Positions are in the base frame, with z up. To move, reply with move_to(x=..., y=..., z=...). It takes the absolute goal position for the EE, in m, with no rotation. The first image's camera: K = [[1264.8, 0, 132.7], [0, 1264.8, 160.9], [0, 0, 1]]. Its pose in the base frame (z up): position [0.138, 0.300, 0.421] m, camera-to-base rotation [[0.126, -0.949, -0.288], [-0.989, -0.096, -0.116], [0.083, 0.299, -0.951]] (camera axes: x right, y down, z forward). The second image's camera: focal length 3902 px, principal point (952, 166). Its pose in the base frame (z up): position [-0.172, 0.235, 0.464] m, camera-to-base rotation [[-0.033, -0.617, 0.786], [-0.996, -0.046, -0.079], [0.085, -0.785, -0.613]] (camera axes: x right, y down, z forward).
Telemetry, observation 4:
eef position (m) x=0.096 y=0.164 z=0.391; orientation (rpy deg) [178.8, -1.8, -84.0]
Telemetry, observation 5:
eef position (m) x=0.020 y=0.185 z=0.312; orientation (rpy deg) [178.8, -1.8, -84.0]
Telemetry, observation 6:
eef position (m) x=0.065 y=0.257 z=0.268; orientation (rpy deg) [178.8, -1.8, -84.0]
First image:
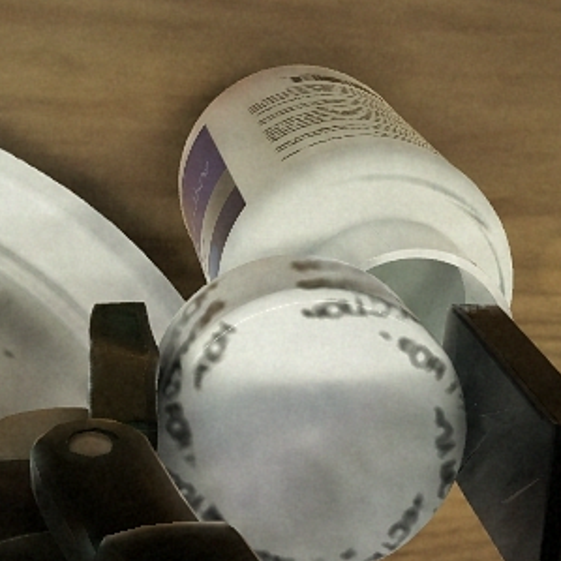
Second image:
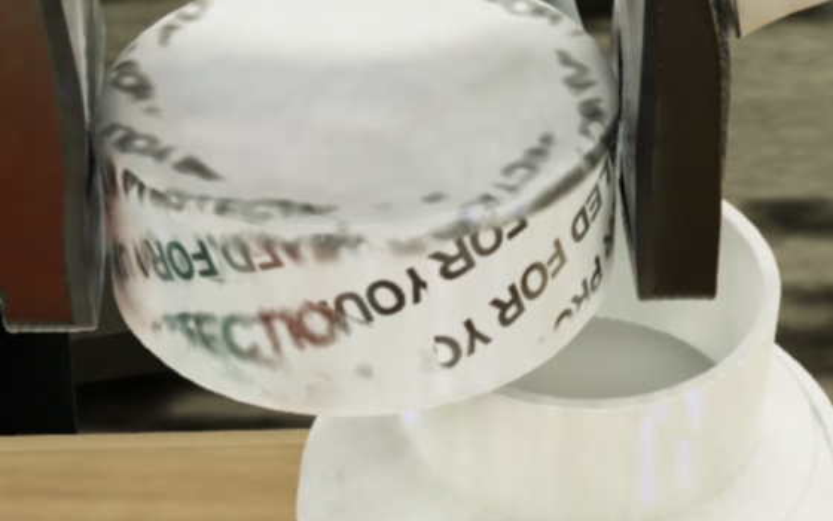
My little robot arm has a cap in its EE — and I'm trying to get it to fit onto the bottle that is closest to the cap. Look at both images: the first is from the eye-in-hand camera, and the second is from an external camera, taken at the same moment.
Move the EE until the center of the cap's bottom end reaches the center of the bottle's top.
move_to(x=0.070, y=0.240, z=0.265)
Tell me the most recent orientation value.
[178.8, -1.8, -84.0]
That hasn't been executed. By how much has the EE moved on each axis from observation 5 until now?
x=0.045 y=0.072 z=-0.044
